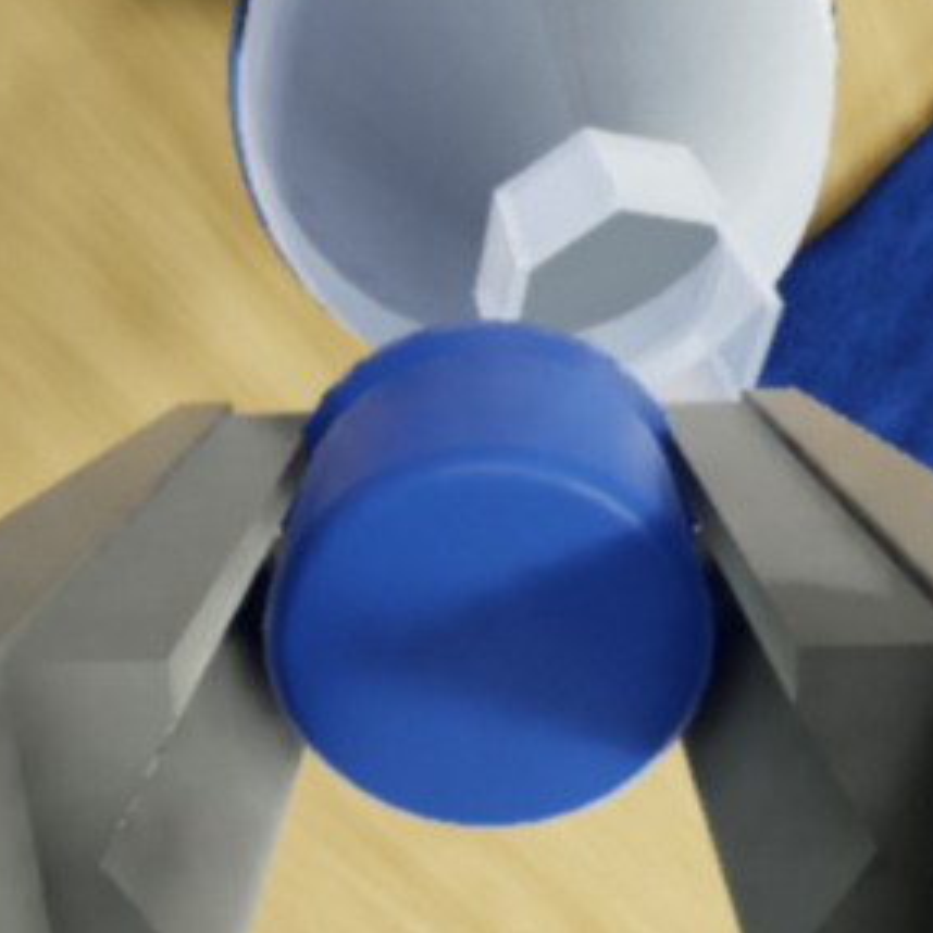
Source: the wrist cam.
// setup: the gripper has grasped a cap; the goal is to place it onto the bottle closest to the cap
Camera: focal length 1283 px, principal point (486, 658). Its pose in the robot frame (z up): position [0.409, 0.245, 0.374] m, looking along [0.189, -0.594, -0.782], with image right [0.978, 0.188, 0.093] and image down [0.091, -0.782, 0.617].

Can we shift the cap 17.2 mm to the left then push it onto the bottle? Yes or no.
No. That move goes the wrong way. Swing the cap's tail end 3.1° to the right and 8.2° further from the camera, pivoting on its leading end. Move the cap 17.2 mm to the right. Then slide it straight on.
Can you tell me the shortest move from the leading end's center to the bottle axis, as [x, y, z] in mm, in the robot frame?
[14.9, 8.5, 0.0]
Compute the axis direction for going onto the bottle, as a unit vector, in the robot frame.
[0.00, 0.00, -1.00]
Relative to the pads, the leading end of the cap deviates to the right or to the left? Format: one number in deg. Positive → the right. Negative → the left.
+0.1
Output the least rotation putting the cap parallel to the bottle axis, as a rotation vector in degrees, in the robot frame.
[6, 7, 0]
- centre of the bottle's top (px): (636, 337)
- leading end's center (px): (488, 521)
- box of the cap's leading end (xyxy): [283, 320, 691, 693]
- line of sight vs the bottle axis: 26.9°
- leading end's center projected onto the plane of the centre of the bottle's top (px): (466, 398)
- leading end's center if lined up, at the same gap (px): (687, 454)
